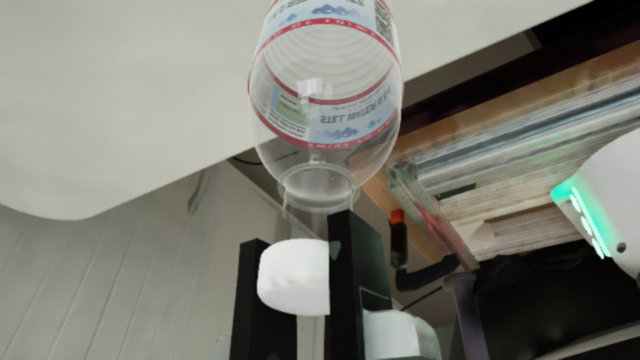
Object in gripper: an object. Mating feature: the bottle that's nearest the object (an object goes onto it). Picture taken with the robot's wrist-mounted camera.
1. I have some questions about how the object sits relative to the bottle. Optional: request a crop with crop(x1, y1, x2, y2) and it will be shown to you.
crop(210, 150, 400, 340)
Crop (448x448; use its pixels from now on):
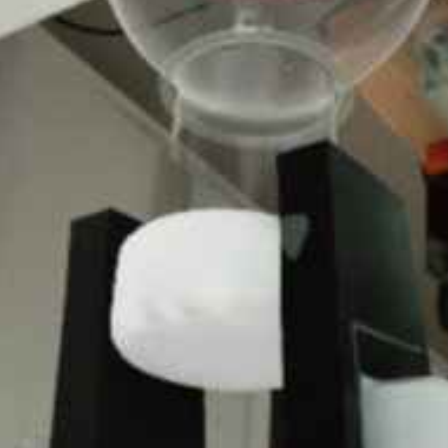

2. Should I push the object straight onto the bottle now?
No. Shift the object 2.0 mm right and 1.9 mm closer to the camera. Then push it straight on.
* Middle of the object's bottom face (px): [232, 264]
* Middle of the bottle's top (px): [253, 156]
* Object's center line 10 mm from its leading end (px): [226, 341]
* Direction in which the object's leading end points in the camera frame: [0.05, -0.77, 0.63]
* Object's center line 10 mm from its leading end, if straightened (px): [227, 342]
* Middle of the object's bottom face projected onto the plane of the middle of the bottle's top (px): [239, 162]
